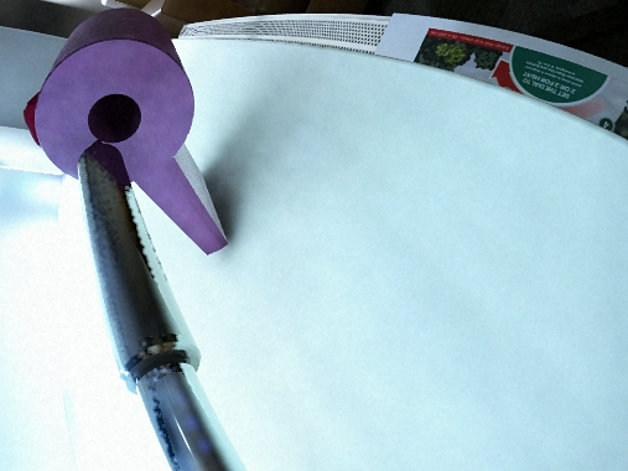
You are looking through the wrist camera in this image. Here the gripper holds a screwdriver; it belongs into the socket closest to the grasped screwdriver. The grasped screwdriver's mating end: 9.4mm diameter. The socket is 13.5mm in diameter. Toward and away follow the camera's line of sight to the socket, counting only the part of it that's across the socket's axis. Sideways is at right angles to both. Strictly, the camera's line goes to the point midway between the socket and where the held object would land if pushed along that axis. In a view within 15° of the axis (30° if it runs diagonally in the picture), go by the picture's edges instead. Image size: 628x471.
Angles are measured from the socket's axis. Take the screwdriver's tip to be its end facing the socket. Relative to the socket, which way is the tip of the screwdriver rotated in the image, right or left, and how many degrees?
Left, 6 degrees
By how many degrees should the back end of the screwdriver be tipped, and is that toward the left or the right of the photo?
6°, toward the left.
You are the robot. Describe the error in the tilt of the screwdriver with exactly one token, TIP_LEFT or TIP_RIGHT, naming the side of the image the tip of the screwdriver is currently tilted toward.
TIP_LEFT
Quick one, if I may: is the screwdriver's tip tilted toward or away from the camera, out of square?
Away
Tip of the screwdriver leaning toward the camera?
No
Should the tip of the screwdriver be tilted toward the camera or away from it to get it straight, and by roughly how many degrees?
Toward the camera, 6°
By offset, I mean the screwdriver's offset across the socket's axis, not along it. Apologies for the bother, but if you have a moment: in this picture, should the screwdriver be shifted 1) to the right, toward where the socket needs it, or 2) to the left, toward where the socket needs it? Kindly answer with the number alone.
1
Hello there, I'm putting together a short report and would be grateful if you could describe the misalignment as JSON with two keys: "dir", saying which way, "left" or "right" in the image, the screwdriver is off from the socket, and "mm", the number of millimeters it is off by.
{"dir": "left", "mm": 4}
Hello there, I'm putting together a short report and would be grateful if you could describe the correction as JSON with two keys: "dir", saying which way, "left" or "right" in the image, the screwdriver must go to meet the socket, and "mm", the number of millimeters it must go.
{"dir": "right", "mm": 4}
